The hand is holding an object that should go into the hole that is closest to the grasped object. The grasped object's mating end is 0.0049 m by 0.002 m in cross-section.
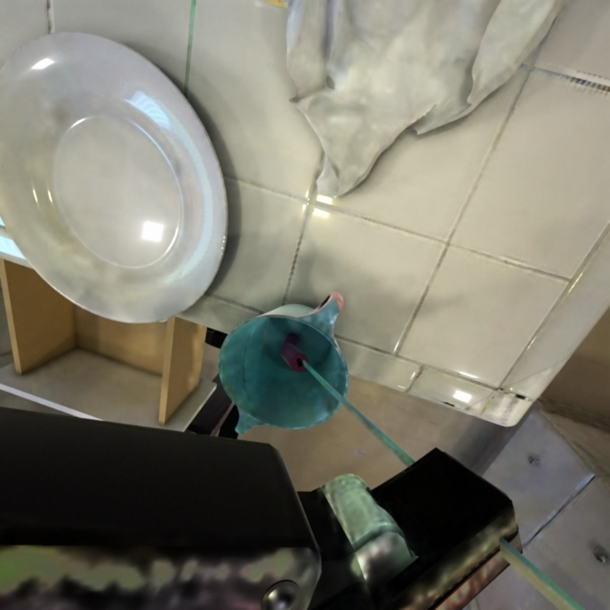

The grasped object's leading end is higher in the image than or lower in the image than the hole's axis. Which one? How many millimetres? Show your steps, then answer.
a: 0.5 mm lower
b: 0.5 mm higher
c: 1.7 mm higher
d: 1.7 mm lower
Leading end at [304, 363], hole at [299, 362]
Gap along the axis ≈ 7.3 mm
Pushed straight in, it lands at [301, 360]
Its miss has a component of 2.3 px toward the top of the picture
Scale that way ≈ 1.34 px/mm
Offset = 2.3 / 1.34 = 1.7 mm
Final answer: c
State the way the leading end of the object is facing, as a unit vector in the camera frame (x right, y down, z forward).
[-0.31, -0.07, 0.95]
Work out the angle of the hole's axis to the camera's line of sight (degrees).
23
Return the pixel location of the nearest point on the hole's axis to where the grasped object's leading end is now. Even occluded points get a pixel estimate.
[302, 365]
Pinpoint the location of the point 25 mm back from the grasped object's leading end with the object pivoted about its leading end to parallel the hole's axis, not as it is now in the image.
[316, 374]
